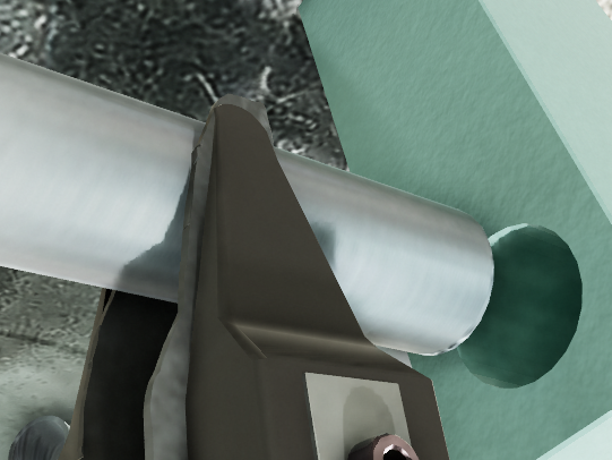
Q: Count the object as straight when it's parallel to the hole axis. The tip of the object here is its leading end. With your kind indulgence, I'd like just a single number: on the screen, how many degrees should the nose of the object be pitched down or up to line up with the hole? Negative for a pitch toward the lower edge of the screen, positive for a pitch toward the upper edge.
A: -1.7°
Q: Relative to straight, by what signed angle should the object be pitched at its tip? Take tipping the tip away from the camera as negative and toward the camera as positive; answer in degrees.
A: +3.2°
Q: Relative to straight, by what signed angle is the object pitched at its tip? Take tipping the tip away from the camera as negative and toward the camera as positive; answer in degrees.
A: -3.2°
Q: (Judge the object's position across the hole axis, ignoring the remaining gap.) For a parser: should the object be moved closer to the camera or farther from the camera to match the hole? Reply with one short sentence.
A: It should be moved closer to the camera.
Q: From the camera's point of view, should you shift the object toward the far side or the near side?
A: The near side
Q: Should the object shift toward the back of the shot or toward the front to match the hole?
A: Toward the front
